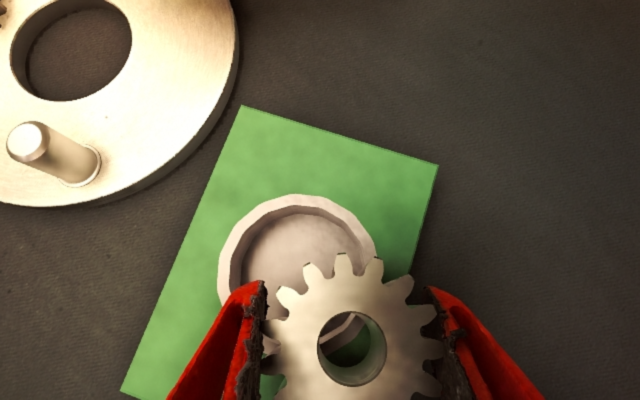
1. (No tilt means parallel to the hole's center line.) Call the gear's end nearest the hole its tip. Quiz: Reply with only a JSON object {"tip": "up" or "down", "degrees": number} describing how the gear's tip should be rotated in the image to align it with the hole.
{"tip": "up", "degrees": 4}

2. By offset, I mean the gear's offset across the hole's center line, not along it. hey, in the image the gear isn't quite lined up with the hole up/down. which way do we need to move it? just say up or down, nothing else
up

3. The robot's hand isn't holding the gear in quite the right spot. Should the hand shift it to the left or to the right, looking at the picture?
It should shift it to the left.

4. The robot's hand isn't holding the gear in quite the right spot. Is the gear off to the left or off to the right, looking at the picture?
It's off to the right.

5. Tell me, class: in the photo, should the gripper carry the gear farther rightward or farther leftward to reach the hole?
It should carry it farther leftward.
